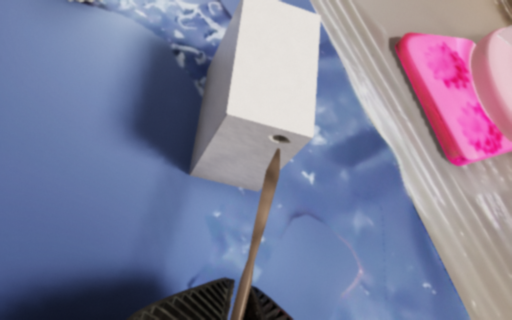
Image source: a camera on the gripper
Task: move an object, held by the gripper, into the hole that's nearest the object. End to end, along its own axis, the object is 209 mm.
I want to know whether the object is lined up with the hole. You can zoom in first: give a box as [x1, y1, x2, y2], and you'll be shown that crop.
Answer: [230, 110, 330, 210]
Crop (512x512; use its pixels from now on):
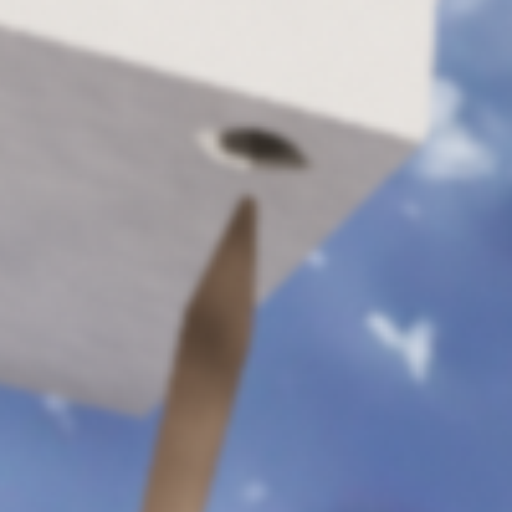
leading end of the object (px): [249, 199]
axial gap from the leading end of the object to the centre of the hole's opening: 2.5 mm
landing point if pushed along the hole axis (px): [252, 169]
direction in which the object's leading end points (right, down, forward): [0.23, -0.86, 0.46]
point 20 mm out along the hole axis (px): [229, 406]
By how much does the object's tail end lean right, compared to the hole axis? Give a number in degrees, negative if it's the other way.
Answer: -7
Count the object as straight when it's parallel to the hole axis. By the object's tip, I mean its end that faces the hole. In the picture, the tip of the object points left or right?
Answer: right
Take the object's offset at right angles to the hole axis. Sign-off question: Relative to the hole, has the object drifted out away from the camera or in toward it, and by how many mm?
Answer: Out away from the camera, 2.8 mm
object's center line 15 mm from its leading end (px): [204, 383]
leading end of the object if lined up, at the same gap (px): [250, 180]
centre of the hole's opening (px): [253, 150]
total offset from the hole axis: 2.8 mm
